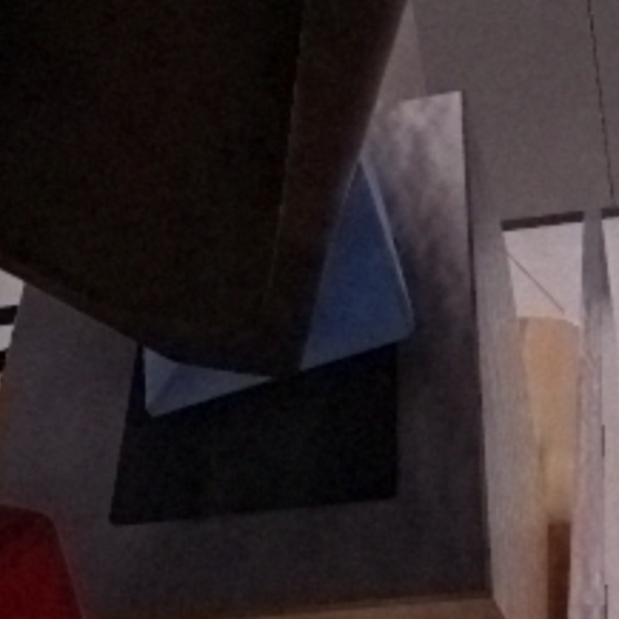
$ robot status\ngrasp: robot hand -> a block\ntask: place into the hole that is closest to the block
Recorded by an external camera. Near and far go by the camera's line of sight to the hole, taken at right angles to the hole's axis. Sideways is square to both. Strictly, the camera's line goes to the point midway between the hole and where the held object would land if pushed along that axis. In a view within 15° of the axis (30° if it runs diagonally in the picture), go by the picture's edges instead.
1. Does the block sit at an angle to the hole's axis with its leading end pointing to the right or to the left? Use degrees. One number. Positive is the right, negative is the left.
-2
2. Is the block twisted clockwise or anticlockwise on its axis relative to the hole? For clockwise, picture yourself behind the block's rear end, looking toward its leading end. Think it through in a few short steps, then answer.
Across its leading end, its midline runs from (144, 306) to (391, 229)
Matched to the hole, that would run from (146, 284) to (393, 251)
So it's rolled about 12° anticlockwise
Final answer: anticlockwise
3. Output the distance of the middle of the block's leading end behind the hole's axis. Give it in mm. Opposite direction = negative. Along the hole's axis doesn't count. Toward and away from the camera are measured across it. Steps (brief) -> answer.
Leading end at (267, 267), hole at (260, 373)
Gap along the axis ≈ 3.0 mm
Pushed straight in, it lands at (276, 282)
Its miss has a component of 65.3 px away from the viewer
Scale that way ≈ 7.38 px/mm
Offset = 65.3 / 7.38 = 8.8 mm
Final answer: 8.8
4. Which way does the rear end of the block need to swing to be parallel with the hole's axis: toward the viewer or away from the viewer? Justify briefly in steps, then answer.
If it were straight, the block would be seen about 40° from end-on
It's seen about 42° from end-on
Its rear end leans 42 - 40 = 2° away from the viewer, so its leading end points toward the viewer
Final answer: toward
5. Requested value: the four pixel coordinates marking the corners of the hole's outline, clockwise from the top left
(149, 271), (397, 235), (397, 498), (107, 527)
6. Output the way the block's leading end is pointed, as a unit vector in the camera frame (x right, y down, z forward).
[0.19, 0.58, 0.79]
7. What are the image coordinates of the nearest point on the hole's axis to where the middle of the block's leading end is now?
(250, 360)
